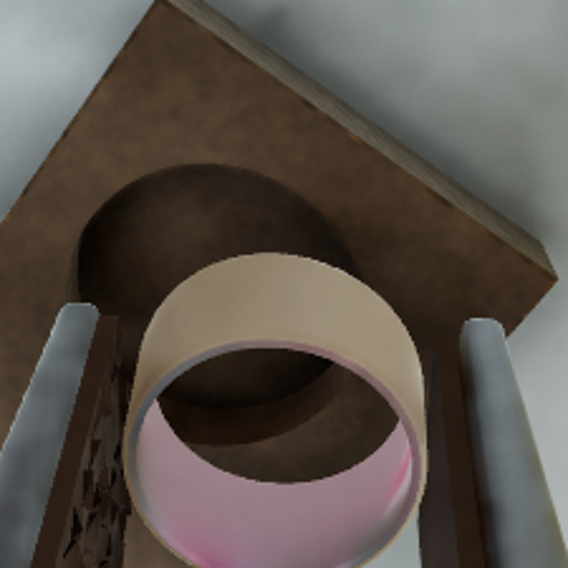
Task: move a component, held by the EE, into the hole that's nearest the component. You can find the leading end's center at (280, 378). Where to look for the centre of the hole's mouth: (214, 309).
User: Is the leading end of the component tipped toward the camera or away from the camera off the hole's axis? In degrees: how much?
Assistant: toward, 7 degrees
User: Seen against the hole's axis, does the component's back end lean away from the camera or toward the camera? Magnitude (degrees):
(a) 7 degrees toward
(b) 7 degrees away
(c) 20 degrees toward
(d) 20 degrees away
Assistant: b
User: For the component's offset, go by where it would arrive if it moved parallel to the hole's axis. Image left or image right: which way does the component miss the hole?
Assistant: Image right
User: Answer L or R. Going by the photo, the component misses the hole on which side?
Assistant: R
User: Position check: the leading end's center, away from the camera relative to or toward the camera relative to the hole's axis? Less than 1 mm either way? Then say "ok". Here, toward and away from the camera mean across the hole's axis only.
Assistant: away
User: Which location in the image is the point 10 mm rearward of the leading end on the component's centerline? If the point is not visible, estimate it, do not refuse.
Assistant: (277, 429)
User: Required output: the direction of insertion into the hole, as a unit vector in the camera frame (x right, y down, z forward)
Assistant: [0.09, -0.33, 0.94]
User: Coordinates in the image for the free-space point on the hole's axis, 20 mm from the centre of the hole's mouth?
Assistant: (201, 381)
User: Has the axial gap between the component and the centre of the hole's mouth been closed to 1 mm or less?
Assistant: no
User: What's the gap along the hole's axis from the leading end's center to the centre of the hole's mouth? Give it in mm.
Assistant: 14.1 mm
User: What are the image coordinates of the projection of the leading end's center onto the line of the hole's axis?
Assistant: (206, 357)
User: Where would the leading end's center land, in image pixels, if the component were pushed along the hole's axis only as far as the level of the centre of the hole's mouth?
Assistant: (283, 327)
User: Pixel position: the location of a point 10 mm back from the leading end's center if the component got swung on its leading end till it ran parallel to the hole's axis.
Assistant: (278, 419)
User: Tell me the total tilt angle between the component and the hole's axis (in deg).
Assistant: 7 degrees
